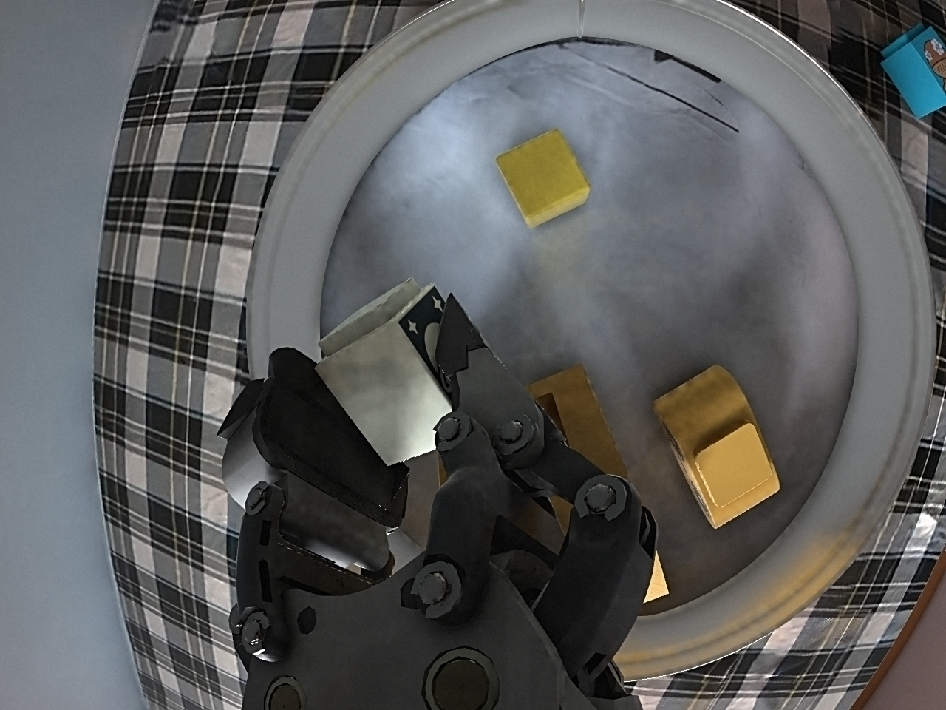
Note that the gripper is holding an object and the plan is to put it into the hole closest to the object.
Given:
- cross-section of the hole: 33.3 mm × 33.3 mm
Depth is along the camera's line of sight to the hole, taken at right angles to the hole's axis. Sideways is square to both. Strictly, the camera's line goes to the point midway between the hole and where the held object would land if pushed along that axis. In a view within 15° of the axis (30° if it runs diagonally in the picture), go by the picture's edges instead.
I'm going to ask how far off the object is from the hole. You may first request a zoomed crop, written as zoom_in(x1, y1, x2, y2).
zoom_in(290, 180, 680, 570)
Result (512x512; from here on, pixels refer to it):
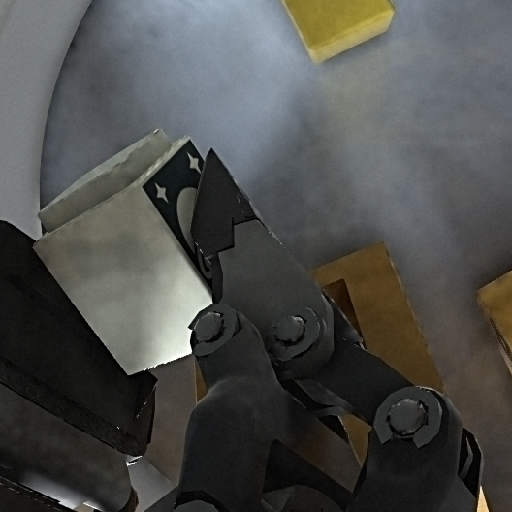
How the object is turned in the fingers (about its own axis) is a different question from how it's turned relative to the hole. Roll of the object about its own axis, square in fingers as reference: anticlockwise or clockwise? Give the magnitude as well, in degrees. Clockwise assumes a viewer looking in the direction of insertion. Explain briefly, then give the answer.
Across its leading end, its midline runs from (151, 338) to (256, 295)
Square in the fingers, that would run from (148, 344) to (258, 289)
So it's rolled about 10° clockwise
Final answer: 10° clockwise
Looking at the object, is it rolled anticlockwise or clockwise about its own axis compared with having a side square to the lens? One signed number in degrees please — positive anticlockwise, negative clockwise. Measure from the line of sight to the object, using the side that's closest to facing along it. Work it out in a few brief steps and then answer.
Across its leading end, its midline runs from (151, 338) to (256, 295)
Square to the camera, that would run from (147, 355) to (255, 279)
So it's rolled about 34° clockwise
Final answer: -34
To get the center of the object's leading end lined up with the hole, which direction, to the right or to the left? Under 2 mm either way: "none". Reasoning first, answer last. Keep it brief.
Leading end at (201, 318), hole at (297, 343)
Gap along the axis ≈ 25.2 mm
Pushed straight in, it lands at (246, 379)
Its miss has a component of 62.1 px to the left
Scale that way ≈ 3.89 px/mm
Offset = 62.1 / 3.89 = 16.0 mm
Final answer: Right
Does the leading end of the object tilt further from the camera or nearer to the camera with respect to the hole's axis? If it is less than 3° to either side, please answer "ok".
Nearer
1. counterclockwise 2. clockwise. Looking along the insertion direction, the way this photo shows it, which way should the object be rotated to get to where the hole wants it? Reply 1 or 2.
1
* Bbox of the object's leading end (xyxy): [127, 261, 270, 377]
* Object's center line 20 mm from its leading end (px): (152, 248)
